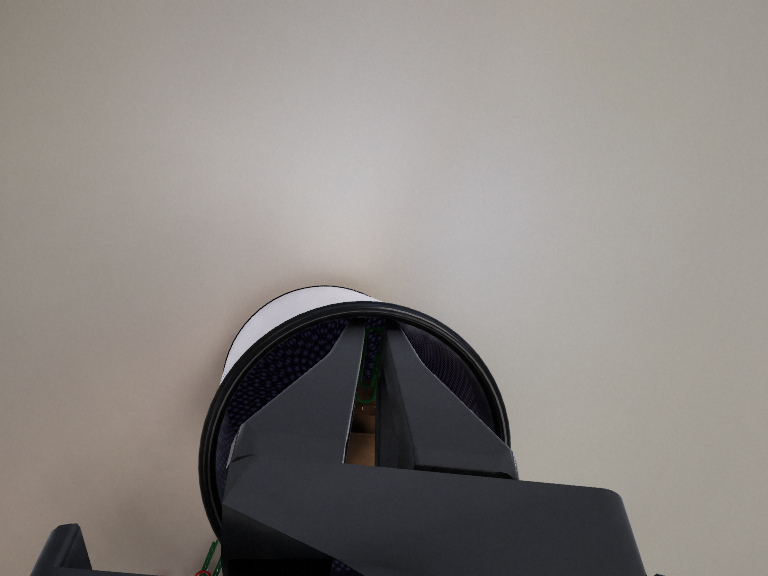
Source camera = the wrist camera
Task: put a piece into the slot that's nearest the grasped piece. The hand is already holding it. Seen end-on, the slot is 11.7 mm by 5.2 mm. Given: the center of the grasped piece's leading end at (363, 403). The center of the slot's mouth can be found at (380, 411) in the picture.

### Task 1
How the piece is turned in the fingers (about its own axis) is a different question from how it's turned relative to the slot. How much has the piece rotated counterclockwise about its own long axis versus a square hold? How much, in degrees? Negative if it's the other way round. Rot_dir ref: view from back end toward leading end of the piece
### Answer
-6

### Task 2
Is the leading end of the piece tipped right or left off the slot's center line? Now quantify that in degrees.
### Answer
Left, 1 degree
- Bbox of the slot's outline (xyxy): [361, 405, 398, 417]
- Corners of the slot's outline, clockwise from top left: (361, 405), (398, 407), (398, 417), (361, 414)
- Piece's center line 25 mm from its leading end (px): (372, 333)
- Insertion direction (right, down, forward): [-0.10, 0.91, 0.39]
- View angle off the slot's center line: 56 degrees
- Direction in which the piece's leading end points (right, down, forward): [-0.12, 0.91, 0.40]
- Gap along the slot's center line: 2 mm
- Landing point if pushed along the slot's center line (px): (362, 409)
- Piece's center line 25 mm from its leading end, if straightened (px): (370, 332)
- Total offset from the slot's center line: 5 mm
